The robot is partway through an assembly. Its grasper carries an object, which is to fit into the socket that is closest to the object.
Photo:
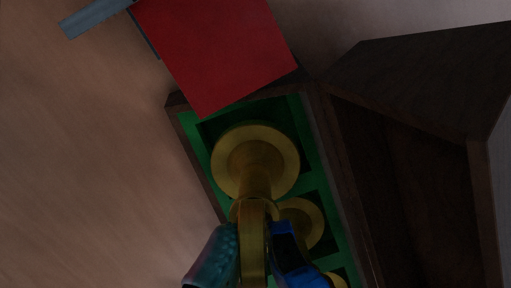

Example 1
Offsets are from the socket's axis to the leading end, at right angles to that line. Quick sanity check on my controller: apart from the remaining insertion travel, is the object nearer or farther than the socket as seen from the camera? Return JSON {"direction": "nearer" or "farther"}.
{"direction": "farther"}
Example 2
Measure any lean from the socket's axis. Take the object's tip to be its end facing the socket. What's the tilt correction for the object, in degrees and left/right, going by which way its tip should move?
5.2° left
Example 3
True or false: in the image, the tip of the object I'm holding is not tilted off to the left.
True
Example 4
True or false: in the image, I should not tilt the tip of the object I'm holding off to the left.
False
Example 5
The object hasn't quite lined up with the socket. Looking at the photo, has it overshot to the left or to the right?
It has overshot to the left.
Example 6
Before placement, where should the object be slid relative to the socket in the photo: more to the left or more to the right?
It should be slid more to the right.
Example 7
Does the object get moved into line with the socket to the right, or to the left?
right
